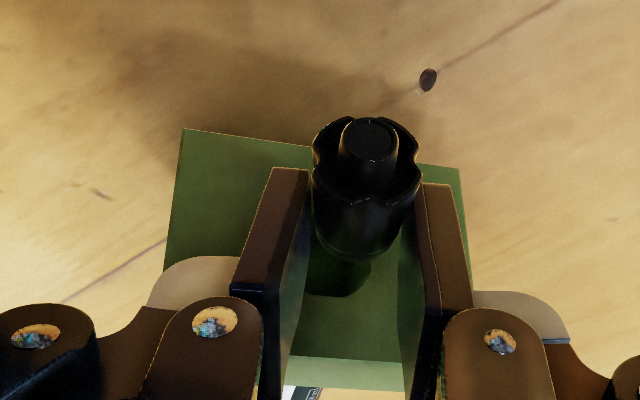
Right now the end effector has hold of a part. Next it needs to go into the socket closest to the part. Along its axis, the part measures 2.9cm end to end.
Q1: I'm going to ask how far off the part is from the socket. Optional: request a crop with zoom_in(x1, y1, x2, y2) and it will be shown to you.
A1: zoom_in(260, 50, 540, 330)
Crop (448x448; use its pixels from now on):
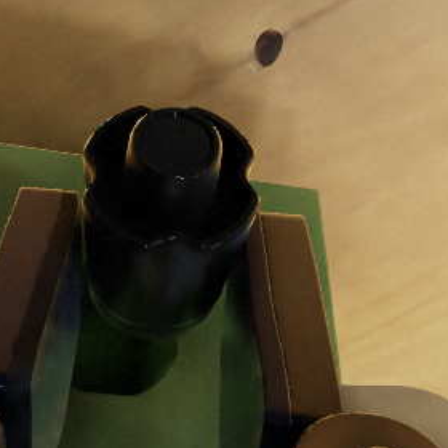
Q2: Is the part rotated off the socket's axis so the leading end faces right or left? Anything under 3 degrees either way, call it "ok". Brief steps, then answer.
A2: Leading end at [152, 283]
20 mm back along its center line: [167, 191]
If it were straight, that would be at [210, 203]
The difference has a component of 40.6 px left
At about 9.17 px/mm, that's 40.6 / 9.17 = 4.4 mm
Its tail end leans asin(4.4 / 20) = 13° that way, so its leading end points right
Final answer: Right
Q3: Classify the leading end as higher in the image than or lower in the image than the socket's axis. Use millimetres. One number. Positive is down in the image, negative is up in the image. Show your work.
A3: Leading end at [152, 283], socket at [106, 323]
Gap along the axis ≈ 13.6 mm
Pushed straight in, it lands at [122, 326]
Its miss has a component of 1.4 px down in the image
Scale that way ≈ 6.91 px/mm
Offset = 1.4 / 6.91 = 0.2 mm
Final answer: 0.2
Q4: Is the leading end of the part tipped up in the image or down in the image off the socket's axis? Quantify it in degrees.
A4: Down, 3 degrees
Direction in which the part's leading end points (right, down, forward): [-0.03, 0.52, 0.85]
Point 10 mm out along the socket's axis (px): [127, 292]
